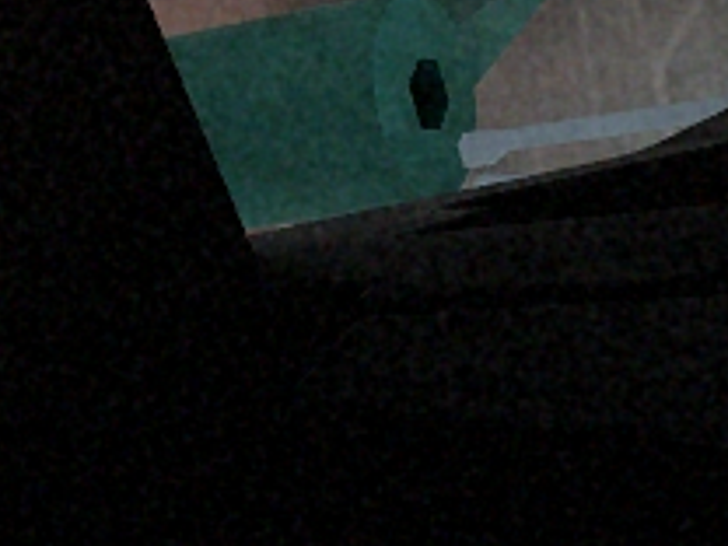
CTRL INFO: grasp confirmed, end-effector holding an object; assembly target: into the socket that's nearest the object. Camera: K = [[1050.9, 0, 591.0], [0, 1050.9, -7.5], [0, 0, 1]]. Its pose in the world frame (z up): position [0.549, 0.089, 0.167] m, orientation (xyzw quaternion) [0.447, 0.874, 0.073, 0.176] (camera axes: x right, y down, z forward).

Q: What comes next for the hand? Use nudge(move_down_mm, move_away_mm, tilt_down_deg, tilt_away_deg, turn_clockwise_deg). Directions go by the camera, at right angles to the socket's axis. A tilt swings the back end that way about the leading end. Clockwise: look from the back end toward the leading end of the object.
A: nudge(-7.5, 0.4, 0, 6, 0)
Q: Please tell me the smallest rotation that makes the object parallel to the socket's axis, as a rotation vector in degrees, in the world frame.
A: [-4, -4, -2]
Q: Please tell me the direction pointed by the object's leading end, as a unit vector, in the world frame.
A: [0.77, -0.63, -0.10]
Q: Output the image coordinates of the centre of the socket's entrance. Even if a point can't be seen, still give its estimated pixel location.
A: [429, 94]
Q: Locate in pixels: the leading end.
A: [460, 151]
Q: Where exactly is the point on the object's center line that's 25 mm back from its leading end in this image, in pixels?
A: [650, 123]
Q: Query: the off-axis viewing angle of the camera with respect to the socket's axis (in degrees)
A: 63 degrees
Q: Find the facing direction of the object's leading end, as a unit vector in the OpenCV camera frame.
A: [-0.90, 0.18, 0.40]
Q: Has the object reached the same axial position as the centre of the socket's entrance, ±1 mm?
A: no
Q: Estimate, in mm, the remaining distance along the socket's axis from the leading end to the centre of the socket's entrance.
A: 3.2 mm
